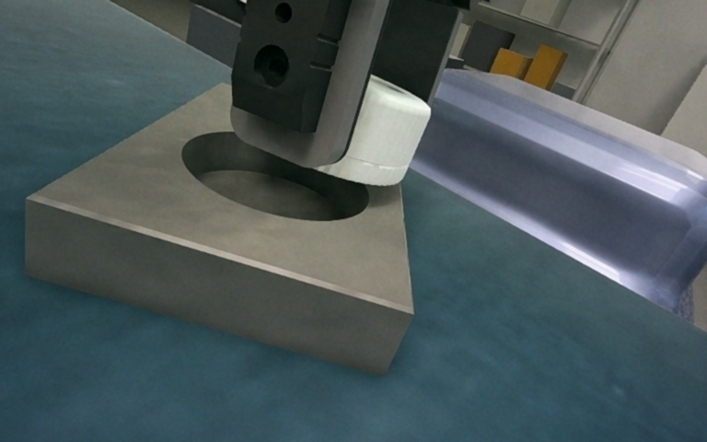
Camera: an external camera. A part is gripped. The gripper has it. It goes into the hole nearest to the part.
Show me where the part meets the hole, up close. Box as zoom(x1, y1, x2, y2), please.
zoom(70, 0, 490, 420)
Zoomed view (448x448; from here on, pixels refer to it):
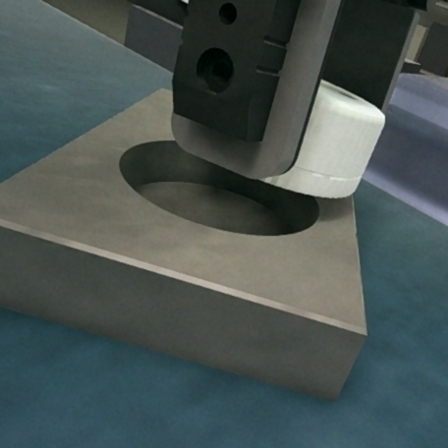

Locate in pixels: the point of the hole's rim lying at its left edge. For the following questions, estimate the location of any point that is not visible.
(124, 152)

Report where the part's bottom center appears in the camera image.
(268, 155)

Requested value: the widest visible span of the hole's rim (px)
206

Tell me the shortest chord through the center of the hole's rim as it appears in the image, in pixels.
80

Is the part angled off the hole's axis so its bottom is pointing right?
no

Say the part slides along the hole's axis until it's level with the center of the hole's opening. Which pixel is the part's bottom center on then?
(261, 178)

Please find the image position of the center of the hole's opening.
(224, 182)

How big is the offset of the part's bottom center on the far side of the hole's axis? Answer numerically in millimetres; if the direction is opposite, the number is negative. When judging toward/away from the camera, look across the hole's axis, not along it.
8.0

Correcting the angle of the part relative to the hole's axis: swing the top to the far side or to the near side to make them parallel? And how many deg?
4.5 degrees to the near side
